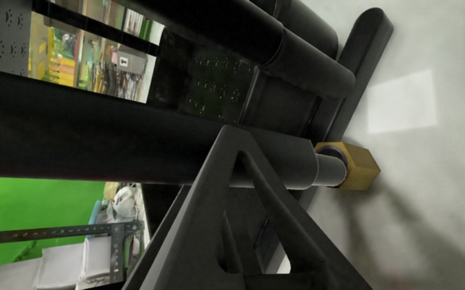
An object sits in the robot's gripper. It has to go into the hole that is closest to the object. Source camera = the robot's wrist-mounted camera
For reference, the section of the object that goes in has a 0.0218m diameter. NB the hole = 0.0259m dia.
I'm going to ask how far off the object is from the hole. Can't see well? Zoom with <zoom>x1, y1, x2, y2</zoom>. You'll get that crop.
<zoom>250, 90, 420, 260</zoom>
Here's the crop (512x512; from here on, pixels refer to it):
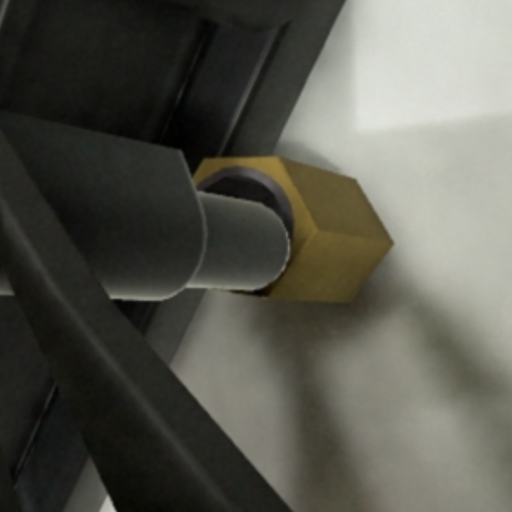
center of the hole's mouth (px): [233, 223]
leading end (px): [247, 245]
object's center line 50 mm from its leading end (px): [95, 227]
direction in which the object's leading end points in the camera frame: [0.86, 0.14, 0.48]
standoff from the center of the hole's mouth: 8.8 mm
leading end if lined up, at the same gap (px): [214, 220]
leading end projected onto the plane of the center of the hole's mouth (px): [266, 247]

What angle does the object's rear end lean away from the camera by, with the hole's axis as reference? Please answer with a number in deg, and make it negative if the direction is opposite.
4

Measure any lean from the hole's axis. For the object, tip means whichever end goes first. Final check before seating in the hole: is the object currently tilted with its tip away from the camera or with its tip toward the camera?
It is tilted with its tip 4° toward the camera.

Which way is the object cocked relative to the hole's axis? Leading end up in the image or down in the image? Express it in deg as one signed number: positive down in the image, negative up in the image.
-1

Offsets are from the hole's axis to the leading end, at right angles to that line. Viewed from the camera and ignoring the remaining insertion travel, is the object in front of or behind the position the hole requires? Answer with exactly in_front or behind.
in_front

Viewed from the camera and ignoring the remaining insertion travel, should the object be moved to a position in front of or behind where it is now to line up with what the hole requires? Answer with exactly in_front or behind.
behind
